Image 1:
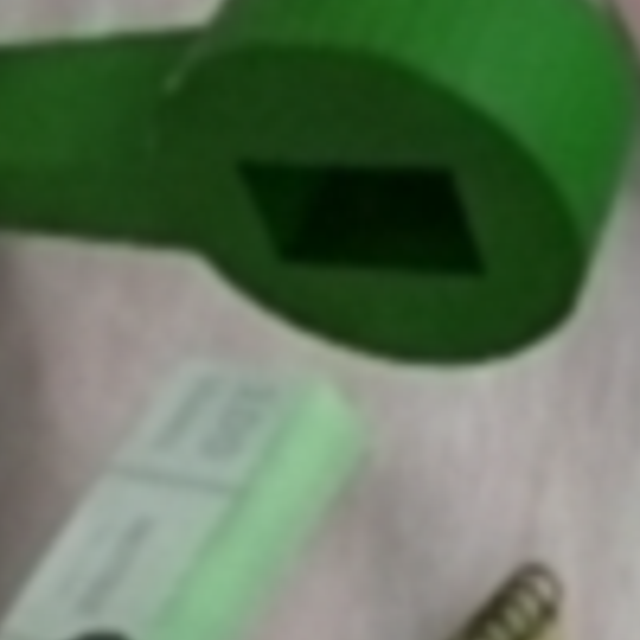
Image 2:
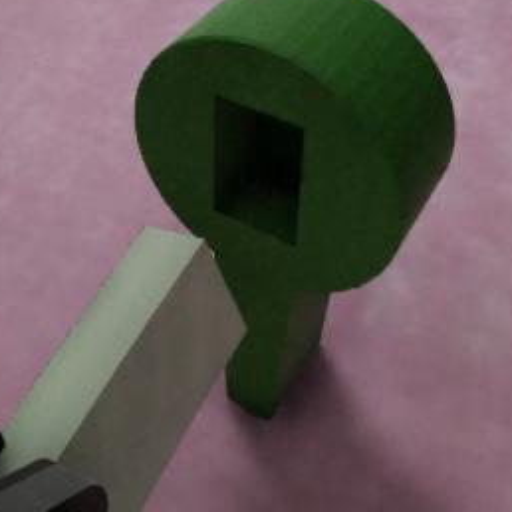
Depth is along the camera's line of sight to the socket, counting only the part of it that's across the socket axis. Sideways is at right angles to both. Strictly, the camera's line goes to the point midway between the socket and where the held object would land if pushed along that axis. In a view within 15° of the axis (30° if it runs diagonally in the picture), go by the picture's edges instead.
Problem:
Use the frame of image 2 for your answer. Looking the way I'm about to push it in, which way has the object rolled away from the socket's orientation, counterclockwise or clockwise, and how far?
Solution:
Counterclockwise, 15°.
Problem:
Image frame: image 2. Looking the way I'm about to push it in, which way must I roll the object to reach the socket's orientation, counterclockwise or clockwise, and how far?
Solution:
Clockwise, 15°.
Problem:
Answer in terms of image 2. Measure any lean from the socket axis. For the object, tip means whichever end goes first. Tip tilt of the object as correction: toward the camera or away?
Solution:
As correction, the tip should be tilted 8° away from the camera.
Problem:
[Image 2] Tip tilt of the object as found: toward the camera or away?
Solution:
As found, the tip is tilted 8° toward the camera.
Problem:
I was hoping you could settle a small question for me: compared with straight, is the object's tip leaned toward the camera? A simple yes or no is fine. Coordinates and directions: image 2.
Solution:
Yes
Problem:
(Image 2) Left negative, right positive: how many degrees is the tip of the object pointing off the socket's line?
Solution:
-8°
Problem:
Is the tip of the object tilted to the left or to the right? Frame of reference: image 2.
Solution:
The tip is tilted to the left.
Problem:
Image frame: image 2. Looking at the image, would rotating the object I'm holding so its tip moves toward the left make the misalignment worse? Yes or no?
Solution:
Yes
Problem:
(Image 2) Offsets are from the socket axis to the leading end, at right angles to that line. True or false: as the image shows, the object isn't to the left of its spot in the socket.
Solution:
True
